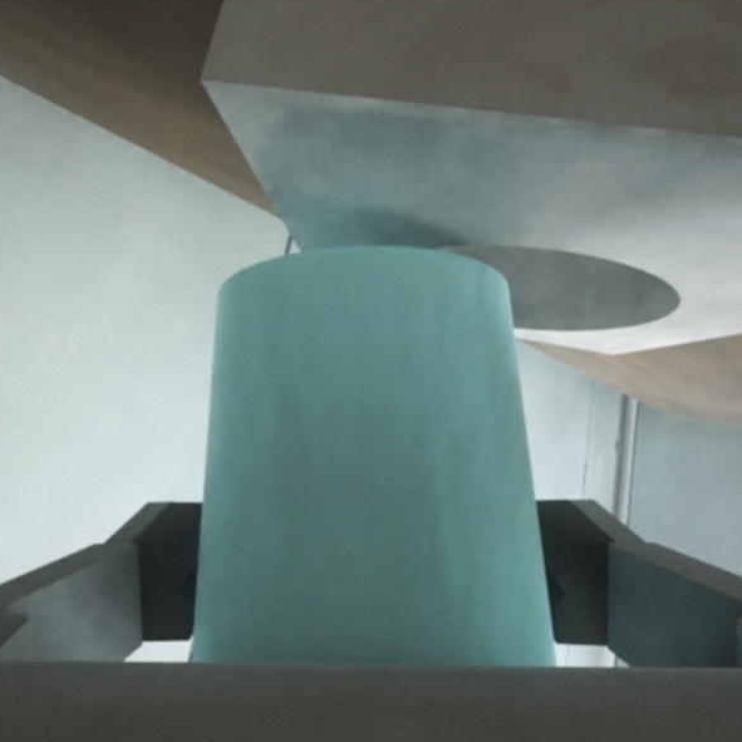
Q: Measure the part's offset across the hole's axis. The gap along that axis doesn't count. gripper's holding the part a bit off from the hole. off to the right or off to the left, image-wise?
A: to the left
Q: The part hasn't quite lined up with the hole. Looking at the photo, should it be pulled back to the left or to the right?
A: It should be pulled back to the right.
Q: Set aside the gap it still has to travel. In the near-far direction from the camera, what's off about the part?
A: It's too near the camera.
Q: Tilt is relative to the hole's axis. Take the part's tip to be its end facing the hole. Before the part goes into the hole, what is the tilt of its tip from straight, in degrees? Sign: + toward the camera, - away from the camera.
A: -3°
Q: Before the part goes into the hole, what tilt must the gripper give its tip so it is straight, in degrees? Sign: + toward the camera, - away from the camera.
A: +3°
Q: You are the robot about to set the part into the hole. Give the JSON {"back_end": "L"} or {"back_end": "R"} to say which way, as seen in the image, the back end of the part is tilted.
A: {"back_end": "R"}
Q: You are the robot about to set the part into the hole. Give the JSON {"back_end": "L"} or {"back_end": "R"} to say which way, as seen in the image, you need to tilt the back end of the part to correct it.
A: {"back_end": "L"}
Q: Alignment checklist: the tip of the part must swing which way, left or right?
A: right
